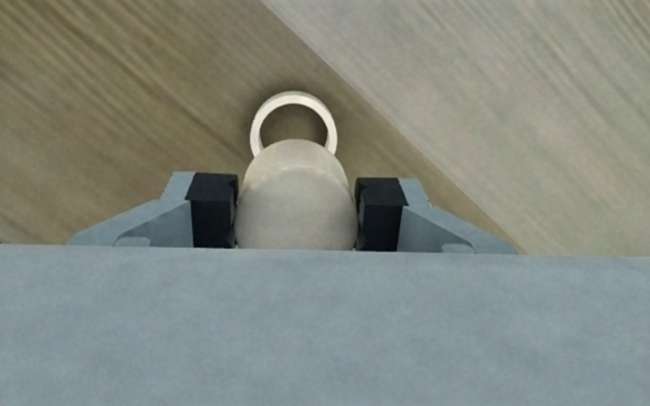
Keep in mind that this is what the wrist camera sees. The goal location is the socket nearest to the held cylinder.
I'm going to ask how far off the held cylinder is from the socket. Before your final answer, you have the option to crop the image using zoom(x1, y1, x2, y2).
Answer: zoom(120, 20, 430, 330)
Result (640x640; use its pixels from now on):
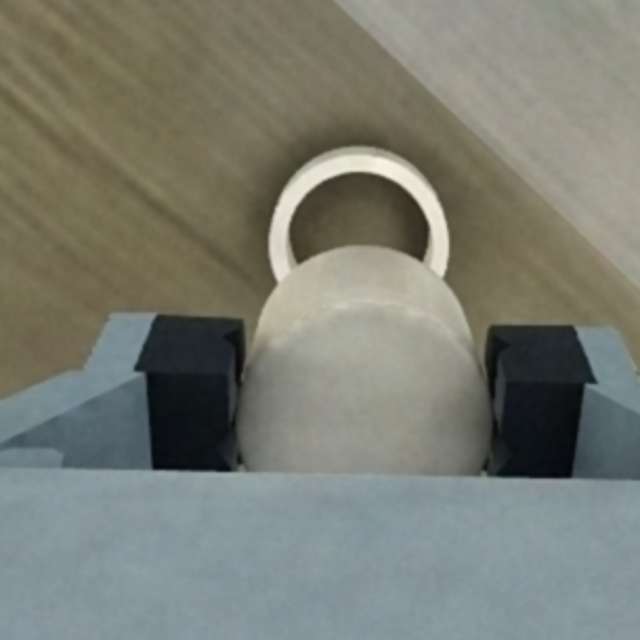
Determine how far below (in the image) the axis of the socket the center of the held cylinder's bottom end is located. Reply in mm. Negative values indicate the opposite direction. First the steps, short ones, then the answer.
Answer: Leading end at (363, 348), socket at (359, 246)
Gap along the axis ≈ 96.9 mm
Pushed straight in, it lands at (364, 212)
Its miss has a component of 34.0 px toward the top of the picture
Scale that way ≈ 4.45 px/mm
Offset = 34.0 / 4.45 = 7.6 mm
Answer: -7.6
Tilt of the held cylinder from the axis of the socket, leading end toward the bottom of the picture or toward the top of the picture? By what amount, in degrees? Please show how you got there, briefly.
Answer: Leading end at (363, 348)
20 mm back along its center line: (364, 400)
If it were straight, that would be at (362, 400)
The difference has a component of 0.0 px toward the bottom of the picture
At about 7.82 px/mm, that's 0.0 / 7.82 = 0.0 mm
Its rear end leans asin(0.0 / 20) = 0° that way
Answer: 0°
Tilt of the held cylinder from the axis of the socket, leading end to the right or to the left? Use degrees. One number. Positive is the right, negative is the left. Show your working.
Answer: Leading end at (363, 348)
20 mm back along its center line: (364, 400)
If it were straight, that would be at (362, 400)
The difference has a component of 2.1 px to the right
At about 8.38 px/mm, that's 2.1 / 8.38 = 0.3 mm
Its rear end leans asin(0.3 / 20) = 1° that way, so its leading end points to the left
Answer: -1
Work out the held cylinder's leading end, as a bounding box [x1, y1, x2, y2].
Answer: [255, 243, 469, 446]
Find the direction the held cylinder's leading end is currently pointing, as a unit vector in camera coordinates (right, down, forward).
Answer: [-0.06, -0.33, 0.94]
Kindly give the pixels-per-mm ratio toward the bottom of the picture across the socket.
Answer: 4.4
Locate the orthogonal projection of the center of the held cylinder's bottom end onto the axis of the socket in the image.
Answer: (354, 400)
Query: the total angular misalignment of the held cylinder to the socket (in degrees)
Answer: 1°
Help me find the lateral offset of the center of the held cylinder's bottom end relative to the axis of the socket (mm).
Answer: 7.8 mm
